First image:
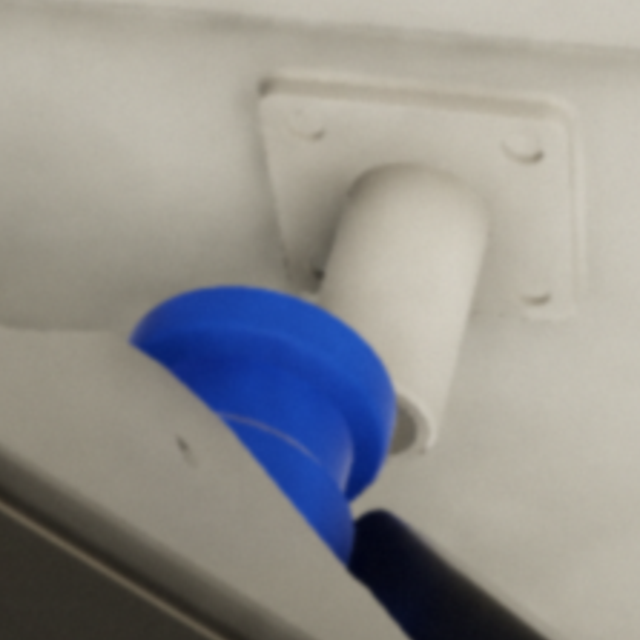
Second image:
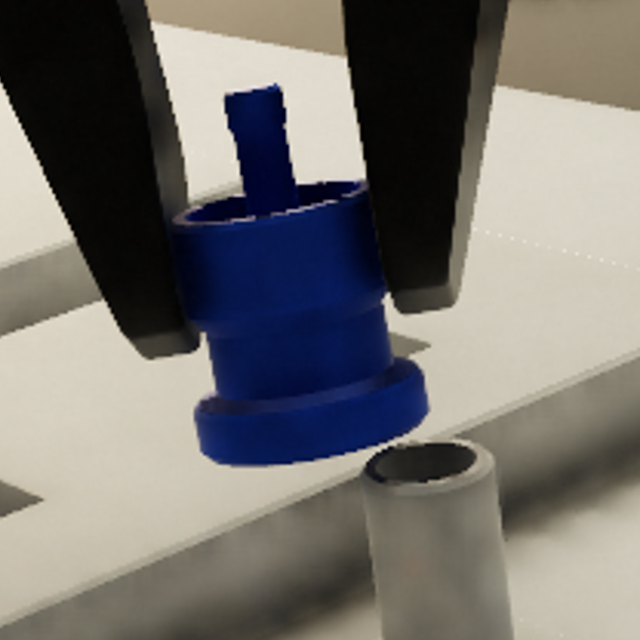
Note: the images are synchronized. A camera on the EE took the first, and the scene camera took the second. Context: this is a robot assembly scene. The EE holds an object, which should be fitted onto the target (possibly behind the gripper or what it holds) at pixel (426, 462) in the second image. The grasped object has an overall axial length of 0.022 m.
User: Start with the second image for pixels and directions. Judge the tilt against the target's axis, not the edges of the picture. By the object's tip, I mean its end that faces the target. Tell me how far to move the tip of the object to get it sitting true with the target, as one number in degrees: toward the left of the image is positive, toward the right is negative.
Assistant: 3°
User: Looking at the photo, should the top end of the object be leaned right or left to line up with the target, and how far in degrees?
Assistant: Right, 3°
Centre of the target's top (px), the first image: [359, 421]
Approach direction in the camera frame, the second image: [0.15, 0.93, 0.34]
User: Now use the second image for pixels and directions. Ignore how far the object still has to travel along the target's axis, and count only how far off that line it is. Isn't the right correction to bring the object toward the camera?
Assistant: Yes
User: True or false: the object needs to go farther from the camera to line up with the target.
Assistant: False
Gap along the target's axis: 2.1 mm
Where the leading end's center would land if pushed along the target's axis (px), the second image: [320, 466]
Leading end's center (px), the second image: [316, 435]
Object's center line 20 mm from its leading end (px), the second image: [257, 121]
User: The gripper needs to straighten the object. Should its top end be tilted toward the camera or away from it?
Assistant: toward
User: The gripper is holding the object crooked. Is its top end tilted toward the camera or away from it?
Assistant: away
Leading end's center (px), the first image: [260, 384]
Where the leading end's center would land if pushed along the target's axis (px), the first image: [269, 353]
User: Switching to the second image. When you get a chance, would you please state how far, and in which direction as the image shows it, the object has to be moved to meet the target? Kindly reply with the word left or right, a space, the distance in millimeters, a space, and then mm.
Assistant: right 6.6 mm
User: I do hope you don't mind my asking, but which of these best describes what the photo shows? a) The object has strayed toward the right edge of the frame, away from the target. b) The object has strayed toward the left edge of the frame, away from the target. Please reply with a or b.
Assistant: b
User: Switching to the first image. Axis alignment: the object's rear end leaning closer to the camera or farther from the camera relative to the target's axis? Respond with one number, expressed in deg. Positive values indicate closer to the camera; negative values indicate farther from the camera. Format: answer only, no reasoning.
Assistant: 9
